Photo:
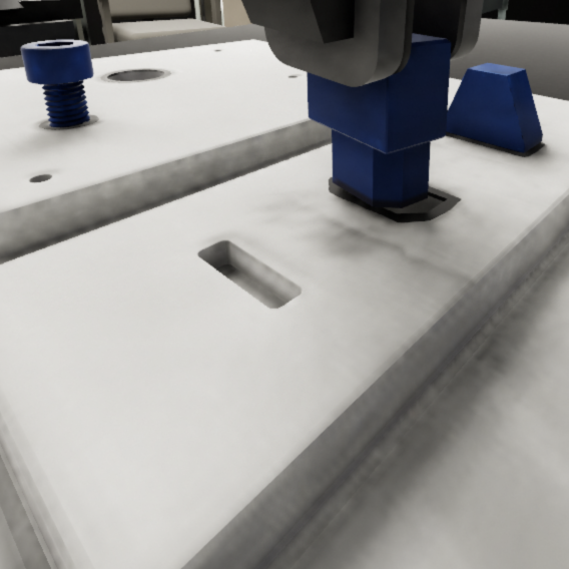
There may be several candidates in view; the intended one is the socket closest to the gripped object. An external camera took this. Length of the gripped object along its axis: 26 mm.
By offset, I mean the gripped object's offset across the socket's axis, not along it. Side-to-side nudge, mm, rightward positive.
2.6 mm
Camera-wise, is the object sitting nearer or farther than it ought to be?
nearer
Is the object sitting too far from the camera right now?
No
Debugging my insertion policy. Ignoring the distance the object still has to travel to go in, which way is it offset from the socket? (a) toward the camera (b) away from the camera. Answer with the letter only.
a
